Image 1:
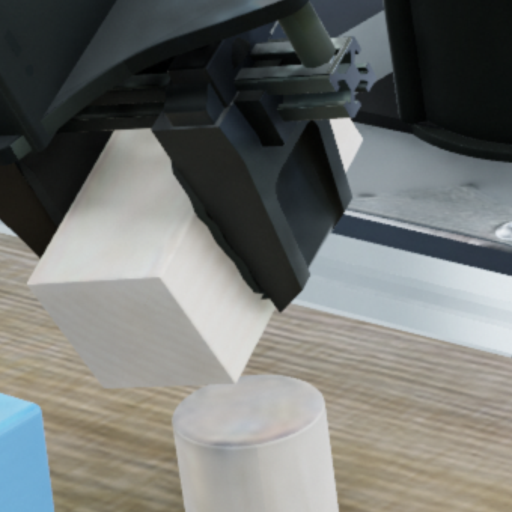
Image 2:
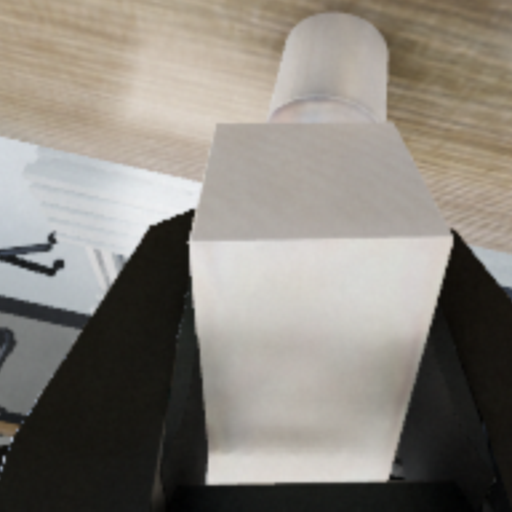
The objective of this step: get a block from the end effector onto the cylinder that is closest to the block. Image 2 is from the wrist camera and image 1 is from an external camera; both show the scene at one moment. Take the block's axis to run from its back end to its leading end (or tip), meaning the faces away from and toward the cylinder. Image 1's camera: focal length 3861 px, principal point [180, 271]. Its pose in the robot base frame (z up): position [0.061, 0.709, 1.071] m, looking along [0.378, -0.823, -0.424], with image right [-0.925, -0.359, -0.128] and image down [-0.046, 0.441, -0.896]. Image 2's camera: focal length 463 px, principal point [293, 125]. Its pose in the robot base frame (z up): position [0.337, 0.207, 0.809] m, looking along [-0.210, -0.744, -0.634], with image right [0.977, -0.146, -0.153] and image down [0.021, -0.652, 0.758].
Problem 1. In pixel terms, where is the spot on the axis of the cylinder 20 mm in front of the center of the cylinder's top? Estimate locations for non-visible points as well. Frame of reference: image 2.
[313, 212]

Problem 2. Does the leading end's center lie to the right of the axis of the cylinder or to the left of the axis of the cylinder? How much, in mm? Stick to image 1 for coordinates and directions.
Right, 1.4 mm

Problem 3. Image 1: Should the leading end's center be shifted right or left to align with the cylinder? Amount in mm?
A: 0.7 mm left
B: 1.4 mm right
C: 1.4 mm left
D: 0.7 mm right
C

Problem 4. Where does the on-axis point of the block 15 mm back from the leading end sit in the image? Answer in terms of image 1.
[198, 206]

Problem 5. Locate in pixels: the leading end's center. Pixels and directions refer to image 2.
[296, 258]

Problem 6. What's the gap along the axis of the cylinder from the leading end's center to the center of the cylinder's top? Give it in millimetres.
30.8 mm

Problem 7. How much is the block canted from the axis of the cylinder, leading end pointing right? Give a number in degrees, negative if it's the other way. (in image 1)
21

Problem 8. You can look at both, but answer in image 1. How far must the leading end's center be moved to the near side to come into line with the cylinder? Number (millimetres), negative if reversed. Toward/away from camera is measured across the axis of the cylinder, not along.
-1.4

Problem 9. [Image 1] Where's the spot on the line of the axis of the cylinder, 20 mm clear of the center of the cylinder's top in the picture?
[234, 313]

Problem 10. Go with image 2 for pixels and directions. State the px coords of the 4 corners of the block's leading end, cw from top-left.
[214, 117], [393, 120], [354, 357], [225, 359]

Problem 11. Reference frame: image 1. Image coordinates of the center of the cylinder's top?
[247, 408]

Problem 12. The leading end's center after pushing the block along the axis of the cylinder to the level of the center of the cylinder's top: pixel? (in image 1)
[255, 411]

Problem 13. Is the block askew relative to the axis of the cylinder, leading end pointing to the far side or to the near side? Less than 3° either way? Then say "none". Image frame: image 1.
Far side

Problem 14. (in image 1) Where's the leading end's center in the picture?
[235, 263]

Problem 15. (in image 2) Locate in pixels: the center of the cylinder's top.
[323, 139]

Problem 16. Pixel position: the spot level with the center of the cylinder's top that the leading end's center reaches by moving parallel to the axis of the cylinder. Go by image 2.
[315, 136]

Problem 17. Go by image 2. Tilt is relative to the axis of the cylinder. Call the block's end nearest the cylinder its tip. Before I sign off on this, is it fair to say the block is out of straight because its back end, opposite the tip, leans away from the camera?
No

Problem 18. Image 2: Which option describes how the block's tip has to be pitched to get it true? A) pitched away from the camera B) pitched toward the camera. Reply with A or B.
B
